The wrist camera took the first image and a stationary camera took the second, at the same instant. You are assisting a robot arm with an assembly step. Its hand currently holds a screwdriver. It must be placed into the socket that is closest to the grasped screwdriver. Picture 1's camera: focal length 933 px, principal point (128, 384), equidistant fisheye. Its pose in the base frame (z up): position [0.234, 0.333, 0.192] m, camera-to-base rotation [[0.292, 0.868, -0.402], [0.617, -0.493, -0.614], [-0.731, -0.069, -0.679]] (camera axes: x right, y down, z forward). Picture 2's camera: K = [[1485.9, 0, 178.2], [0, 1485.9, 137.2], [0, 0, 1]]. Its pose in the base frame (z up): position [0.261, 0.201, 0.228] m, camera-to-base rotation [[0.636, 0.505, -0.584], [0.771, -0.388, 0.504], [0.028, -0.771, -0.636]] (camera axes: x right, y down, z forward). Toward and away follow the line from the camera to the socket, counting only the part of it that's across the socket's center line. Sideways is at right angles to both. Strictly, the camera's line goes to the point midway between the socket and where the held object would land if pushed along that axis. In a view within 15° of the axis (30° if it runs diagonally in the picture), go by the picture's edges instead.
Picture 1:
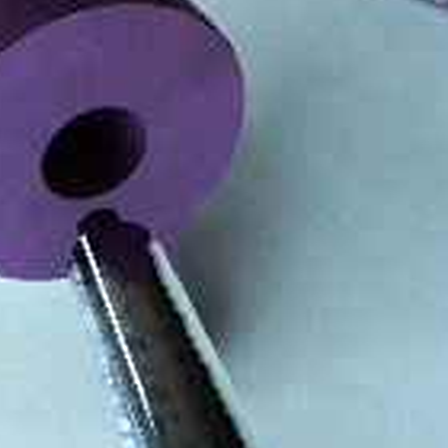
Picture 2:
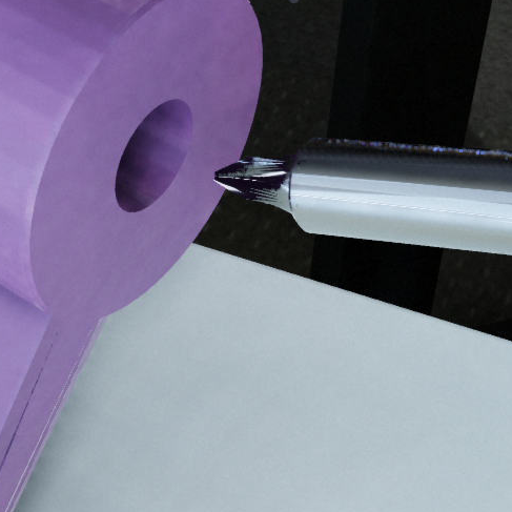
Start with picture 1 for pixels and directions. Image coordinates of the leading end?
(94, 213)
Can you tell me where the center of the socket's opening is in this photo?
(95, 154)
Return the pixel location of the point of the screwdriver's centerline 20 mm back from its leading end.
(134, 309)
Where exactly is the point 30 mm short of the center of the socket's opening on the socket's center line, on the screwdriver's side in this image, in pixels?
(218, 339)
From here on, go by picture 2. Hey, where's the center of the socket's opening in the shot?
(154, 156)
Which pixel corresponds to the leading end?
(216, 176)
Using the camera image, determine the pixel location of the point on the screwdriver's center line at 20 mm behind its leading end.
(392, 192)
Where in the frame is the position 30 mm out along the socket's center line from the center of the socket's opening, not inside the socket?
(392, 282)
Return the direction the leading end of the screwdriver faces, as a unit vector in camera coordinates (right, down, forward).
[-0.82, -0.06, 0.57]
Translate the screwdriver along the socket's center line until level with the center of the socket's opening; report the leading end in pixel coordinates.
(143, 138)
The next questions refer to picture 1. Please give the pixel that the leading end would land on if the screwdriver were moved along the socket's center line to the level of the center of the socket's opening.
(60, 160)
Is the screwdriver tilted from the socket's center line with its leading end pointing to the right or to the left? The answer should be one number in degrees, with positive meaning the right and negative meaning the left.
4
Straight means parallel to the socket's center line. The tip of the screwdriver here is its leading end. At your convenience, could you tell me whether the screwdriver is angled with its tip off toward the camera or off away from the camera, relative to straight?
Away
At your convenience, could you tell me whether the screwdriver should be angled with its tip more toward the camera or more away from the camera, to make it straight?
Toward
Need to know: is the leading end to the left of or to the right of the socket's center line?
Left
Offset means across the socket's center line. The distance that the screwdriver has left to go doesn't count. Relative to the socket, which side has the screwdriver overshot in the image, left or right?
Left
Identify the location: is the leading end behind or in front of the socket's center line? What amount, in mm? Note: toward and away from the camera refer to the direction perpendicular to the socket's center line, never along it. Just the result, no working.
In front, 2 mm
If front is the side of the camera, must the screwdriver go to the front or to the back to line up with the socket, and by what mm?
To the back, 2 mm.
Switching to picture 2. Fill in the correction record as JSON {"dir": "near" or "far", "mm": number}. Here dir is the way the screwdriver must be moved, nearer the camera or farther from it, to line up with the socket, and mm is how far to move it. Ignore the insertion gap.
{"dir": "far", "mm": 4}
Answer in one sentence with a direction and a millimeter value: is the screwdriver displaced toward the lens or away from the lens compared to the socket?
It is displaced 4 mm toward the lens.
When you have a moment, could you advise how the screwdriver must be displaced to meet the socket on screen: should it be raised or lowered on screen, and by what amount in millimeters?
Lowered, 1 mm
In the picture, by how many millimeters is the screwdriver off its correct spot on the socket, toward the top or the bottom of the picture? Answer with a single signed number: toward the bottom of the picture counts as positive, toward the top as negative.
-1 mm
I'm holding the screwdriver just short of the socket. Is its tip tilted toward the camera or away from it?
Away from the camera.
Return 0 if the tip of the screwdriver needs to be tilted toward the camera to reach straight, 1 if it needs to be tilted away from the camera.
0
